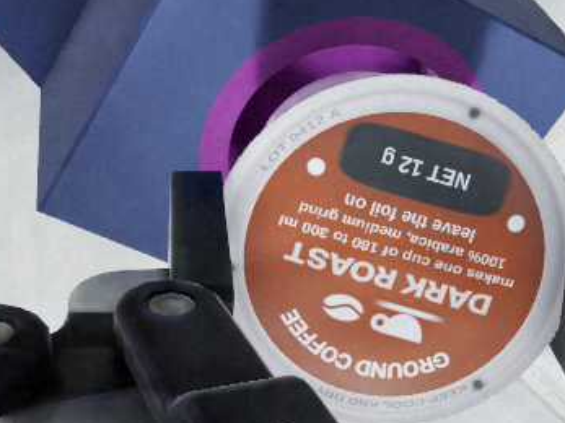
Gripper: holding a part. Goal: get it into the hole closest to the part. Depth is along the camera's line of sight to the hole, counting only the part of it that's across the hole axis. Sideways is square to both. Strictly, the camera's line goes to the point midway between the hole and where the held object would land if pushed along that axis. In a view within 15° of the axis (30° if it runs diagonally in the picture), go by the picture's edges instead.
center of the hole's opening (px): [345, 152]
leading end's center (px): [357, 175]
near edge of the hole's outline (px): [304, 56]
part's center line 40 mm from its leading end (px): [388, 247]
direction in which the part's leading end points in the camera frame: [0.03, -0.25, 0.97]
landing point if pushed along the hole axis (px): [347, 153]
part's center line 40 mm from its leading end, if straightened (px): [416, 317]
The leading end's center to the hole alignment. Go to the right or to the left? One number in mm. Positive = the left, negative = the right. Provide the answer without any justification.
0.4
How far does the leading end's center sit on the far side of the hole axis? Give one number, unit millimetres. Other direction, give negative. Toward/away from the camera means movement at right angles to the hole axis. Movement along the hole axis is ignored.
0.2
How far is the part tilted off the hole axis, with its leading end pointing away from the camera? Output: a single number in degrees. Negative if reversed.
18
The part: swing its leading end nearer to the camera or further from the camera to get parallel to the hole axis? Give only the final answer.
nearer
